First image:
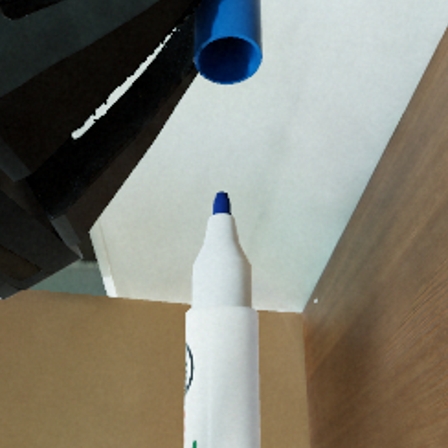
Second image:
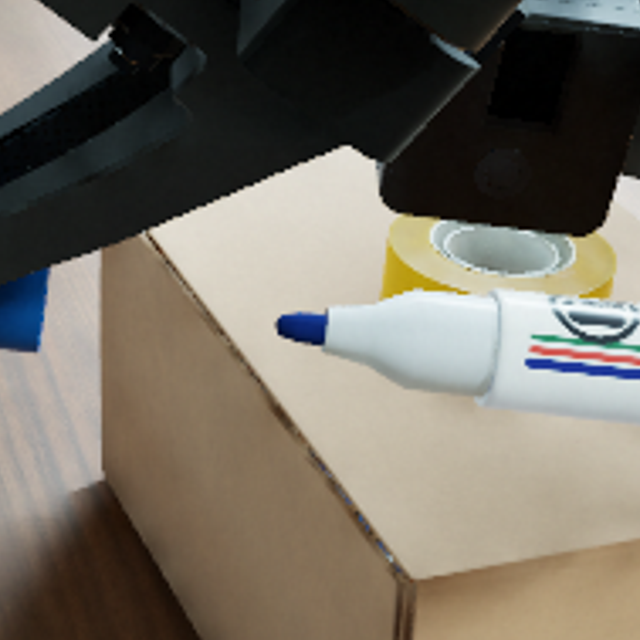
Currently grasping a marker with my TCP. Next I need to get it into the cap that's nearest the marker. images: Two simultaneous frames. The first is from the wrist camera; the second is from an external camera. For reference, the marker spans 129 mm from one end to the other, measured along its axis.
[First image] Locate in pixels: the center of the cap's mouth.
(228, 61)

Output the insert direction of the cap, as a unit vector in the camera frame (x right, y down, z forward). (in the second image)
[-0.99, -0.12, -0.06]

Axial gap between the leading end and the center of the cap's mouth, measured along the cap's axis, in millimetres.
29.4 mm

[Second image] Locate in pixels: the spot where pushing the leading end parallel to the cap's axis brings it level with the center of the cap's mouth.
(44, 296)

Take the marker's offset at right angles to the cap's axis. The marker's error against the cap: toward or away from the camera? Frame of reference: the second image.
Toward

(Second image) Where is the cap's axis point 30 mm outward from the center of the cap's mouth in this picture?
(276, 323)

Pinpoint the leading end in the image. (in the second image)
(274, 324)

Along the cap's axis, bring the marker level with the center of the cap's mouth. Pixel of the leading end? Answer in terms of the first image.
(220, 71)

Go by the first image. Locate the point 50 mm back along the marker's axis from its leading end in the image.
(221, 418)

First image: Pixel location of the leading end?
(221, 191)

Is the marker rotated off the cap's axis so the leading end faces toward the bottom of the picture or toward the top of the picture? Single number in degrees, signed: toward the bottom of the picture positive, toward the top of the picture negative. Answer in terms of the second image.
+1

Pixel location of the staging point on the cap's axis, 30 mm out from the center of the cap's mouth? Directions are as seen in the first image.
(230, 187)

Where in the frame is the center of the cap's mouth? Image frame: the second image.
(45, 294)

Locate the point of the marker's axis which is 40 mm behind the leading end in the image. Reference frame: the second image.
(581, 358)
